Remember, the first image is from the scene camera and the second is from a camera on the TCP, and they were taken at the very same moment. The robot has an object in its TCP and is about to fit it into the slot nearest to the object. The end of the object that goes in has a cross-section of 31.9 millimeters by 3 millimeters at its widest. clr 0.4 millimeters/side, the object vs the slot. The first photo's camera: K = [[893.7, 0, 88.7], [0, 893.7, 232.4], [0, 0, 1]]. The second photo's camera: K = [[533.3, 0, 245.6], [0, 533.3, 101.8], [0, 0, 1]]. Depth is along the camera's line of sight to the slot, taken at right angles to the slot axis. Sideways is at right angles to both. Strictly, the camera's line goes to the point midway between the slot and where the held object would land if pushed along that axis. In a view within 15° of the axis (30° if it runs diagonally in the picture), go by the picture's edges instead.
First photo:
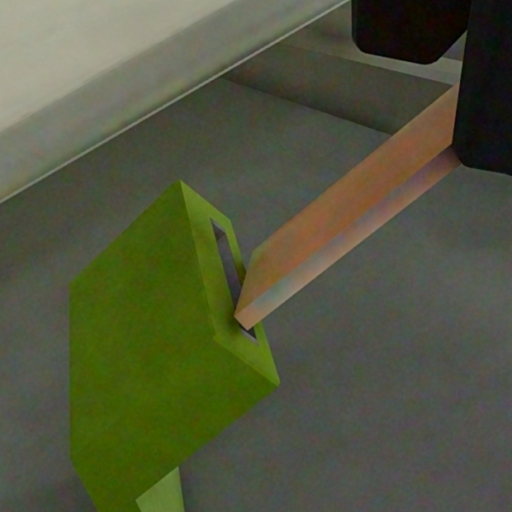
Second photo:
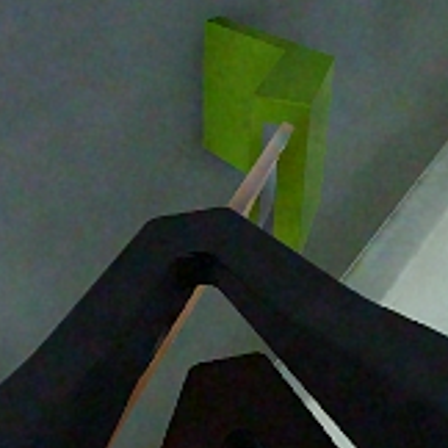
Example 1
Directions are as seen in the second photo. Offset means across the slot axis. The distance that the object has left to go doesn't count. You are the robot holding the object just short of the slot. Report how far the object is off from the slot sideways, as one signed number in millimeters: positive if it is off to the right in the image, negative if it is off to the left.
-2.5 mm

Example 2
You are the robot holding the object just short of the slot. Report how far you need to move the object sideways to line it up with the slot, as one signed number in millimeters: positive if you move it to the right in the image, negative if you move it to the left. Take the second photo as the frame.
+2.5 mm

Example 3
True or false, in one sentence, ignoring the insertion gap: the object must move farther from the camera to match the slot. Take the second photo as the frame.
True, it must move farther from the camera.

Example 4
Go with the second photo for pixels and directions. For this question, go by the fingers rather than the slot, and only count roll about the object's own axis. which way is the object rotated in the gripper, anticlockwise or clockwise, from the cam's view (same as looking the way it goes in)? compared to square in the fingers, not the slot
clockwise

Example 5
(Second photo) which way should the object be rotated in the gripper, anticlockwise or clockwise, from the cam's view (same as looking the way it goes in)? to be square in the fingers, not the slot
anticlockwise

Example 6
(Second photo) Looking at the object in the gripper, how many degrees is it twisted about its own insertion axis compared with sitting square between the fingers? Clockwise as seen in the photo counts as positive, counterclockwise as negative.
28°

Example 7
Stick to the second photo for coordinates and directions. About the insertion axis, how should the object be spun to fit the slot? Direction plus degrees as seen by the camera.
CCW 21°

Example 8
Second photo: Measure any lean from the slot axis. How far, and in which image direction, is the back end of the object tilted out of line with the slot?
2° to the left

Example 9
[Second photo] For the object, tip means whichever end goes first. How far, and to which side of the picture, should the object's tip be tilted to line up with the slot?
2° to the left
